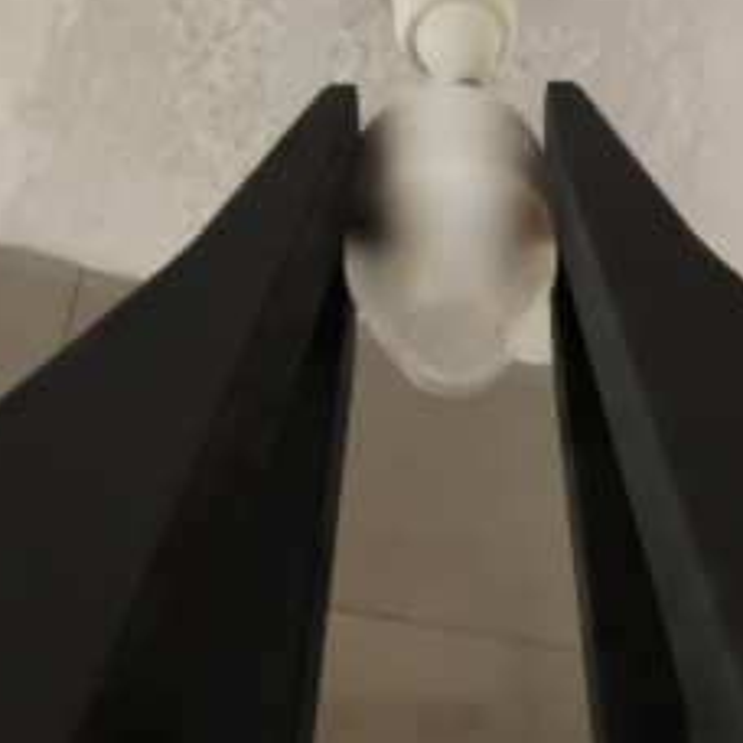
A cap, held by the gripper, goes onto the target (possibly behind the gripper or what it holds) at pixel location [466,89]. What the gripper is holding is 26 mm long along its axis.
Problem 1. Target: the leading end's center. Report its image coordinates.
(447, 173)

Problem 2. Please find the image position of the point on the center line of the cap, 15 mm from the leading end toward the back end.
(451, 264)

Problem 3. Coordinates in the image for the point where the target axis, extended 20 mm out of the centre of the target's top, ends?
(480, 230)

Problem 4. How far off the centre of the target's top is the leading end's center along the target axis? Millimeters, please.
3.8 mm

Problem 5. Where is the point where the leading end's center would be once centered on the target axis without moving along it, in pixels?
(468, 112)

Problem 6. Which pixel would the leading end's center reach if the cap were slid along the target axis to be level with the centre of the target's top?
(446, 148)

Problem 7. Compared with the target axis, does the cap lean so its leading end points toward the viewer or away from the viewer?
Away

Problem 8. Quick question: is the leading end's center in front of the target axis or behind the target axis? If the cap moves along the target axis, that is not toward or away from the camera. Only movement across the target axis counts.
Behind

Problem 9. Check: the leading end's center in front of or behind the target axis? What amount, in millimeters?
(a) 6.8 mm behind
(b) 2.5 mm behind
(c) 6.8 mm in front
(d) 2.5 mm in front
a
